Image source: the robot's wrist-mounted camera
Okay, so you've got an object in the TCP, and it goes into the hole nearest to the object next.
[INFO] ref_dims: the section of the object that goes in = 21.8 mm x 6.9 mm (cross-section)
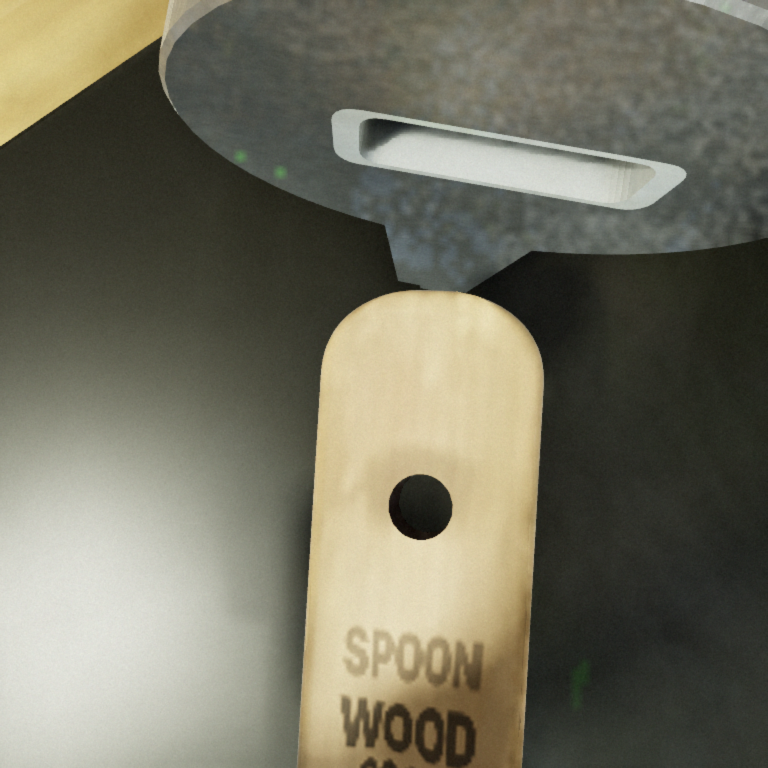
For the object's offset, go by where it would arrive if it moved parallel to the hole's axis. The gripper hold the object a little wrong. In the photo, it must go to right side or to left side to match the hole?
Right side
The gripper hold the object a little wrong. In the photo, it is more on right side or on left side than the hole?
Left side
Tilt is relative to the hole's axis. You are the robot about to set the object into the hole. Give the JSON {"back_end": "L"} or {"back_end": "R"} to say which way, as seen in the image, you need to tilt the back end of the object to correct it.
{"back_end": "L"}
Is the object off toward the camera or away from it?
away
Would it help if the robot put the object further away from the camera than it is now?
No
